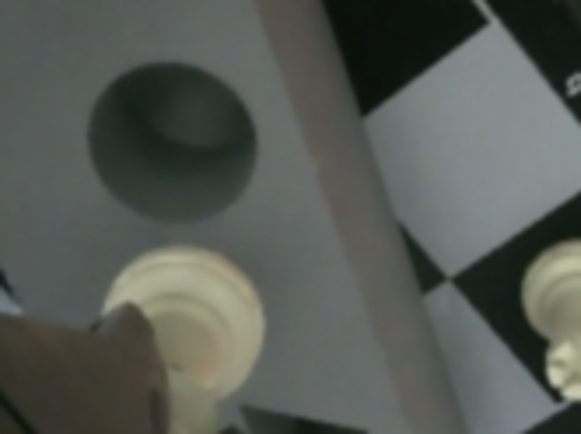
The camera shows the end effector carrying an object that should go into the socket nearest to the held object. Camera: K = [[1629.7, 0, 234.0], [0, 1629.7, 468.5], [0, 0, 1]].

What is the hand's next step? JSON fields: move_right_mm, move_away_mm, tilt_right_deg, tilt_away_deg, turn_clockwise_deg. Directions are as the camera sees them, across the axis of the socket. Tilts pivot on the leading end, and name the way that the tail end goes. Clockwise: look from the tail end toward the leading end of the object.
{"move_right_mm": -8.9, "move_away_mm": -7.2, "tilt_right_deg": 0, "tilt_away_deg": 5, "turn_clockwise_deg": 0}
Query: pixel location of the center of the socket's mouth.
(172, 145)
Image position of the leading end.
(185, 319)
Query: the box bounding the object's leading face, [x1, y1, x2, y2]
[106, 244, 264, 389]
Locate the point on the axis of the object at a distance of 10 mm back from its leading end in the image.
(174, 354)
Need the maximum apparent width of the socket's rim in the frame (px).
173
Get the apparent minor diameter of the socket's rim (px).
157
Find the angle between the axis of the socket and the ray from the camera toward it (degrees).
25
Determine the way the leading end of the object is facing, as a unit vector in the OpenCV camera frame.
[0.10, -0.50, 0.86]
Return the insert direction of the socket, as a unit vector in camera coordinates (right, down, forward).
[0.13, -0.56, 0.82]
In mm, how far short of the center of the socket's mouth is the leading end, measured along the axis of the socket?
30 mm
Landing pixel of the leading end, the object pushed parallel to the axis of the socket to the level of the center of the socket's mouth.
(217, 212)
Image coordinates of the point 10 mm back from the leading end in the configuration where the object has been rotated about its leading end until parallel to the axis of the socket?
(172, 360)
